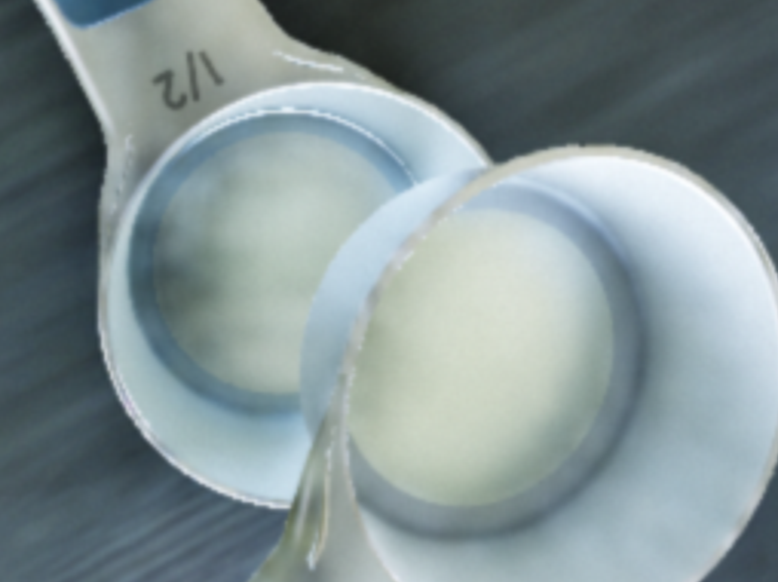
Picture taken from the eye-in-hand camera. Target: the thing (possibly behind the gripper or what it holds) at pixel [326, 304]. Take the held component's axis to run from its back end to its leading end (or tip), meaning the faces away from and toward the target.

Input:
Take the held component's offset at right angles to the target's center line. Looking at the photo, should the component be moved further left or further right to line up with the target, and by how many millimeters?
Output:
Further left, 16 mm
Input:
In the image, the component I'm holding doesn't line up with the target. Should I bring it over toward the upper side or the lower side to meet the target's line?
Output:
upper
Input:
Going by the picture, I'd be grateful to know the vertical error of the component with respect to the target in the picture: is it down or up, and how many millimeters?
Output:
Down, 3 mm
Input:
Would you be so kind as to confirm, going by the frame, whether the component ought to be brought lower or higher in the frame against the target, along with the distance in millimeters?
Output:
Higher, 3 mm
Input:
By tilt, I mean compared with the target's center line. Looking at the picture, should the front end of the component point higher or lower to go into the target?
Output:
higher
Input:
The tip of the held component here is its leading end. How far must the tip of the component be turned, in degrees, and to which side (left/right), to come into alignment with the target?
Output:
3.1 degrees, right
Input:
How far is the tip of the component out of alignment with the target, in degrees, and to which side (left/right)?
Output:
3.1 degrees, left
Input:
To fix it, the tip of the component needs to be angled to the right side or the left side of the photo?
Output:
It needs to be angled to the right side.
